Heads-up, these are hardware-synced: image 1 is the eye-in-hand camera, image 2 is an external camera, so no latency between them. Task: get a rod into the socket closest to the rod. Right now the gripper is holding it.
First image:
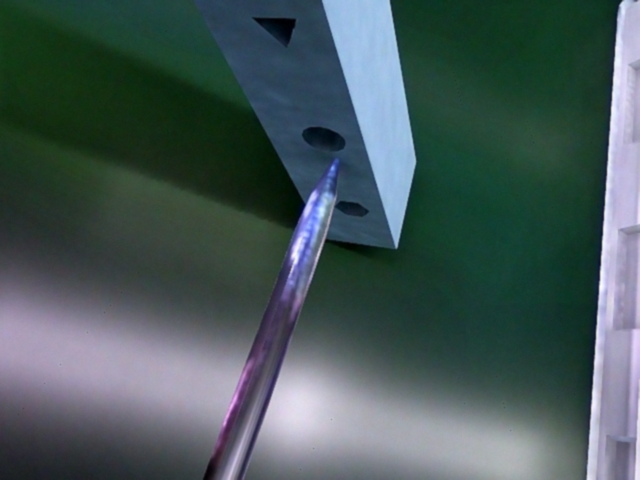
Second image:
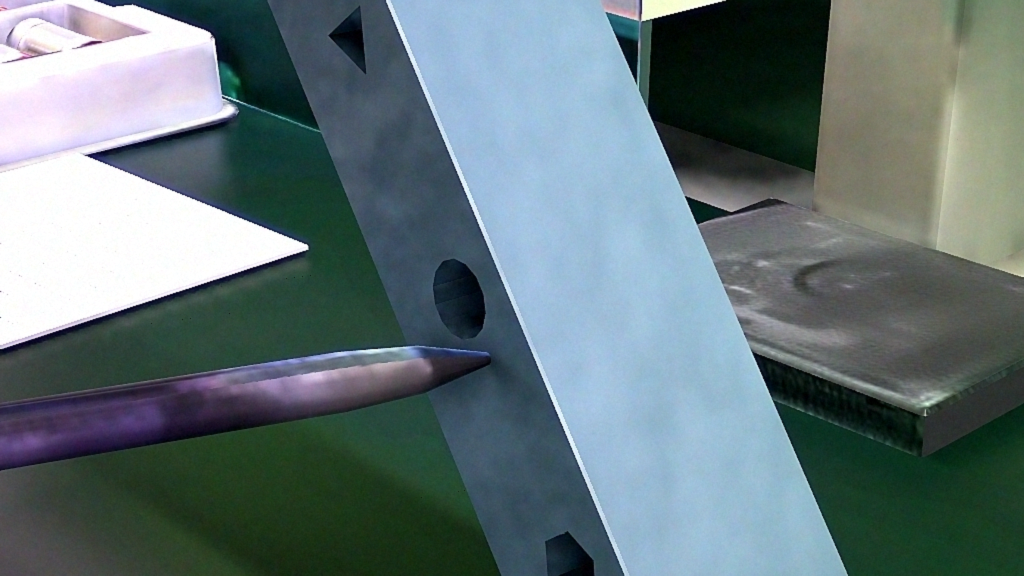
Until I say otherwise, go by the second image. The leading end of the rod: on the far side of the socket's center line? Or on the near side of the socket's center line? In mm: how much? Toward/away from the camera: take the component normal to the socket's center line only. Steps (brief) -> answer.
The second image: leading end at (487, 358), socket at (458, 299)
The first image: leading end at (336, 160), socket at (323, 139)
Let g be the gap along the axis, d the offset away from the second image's camera, and s the offset downward in the second image
s ≈ 9.6 mm
In the second image it looks -1.5 mm out along the axis: 0.82 g + 0.58 d - 0.01 s = -1.5
In the first image it looks 5.1 mm across the axis (right is positive): -0.98 d + 0.21 s = 5.1
Solving: g = 0.5 mm, d = -3.1 mm
=> 3.1 mm to the near side
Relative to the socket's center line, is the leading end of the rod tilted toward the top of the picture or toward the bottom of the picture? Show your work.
Leading end at (487, 358)
50 mm back along its center line: (176, 408)
If it were straight, that would be at (194, 452)
The difference has a component of 47.3 px toward the top of the picture
At about 7.53 px/mm, that's 47.3 / 7.53 = 6.3 mm
Its rear end leans asin(6.3 / 50) = 7° that way, so its leading end points toward the bottom of the picture
=> down
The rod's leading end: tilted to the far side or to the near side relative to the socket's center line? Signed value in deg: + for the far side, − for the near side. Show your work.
If it were straight, the rod would be seen about 54° from end-on
It's seen about 57° from end-on
Its rear end leans 57 - 54 = 3° to the far side, so its leading end points to the near side
=> -3
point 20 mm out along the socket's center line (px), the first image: (305, 204)
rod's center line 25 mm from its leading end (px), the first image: (310, 233)
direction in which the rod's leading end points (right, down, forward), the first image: [0.29, -0.84, 0.45]
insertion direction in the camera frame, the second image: [0.77, -0.23, 0.60]
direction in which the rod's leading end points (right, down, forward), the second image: [0.82, -0.11, 0.56]
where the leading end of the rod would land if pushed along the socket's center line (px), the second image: (489, 358)
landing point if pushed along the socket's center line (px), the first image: (336, 158)
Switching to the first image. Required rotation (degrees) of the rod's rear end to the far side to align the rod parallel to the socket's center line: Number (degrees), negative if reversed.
7
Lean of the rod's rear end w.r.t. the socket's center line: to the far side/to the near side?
near side
